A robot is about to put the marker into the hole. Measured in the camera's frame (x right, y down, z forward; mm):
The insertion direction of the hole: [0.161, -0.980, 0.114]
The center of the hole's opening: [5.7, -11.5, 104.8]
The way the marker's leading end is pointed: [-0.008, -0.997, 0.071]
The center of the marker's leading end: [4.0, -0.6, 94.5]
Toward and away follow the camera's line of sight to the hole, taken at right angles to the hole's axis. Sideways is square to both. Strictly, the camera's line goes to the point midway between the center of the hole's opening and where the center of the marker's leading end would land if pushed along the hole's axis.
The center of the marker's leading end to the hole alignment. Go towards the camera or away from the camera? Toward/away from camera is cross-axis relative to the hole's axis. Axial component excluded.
away

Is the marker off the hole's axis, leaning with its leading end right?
no

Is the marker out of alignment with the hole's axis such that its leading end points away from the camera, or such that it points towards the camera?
towards

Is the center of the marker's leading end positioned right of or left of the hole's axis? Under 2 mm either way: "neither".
neither
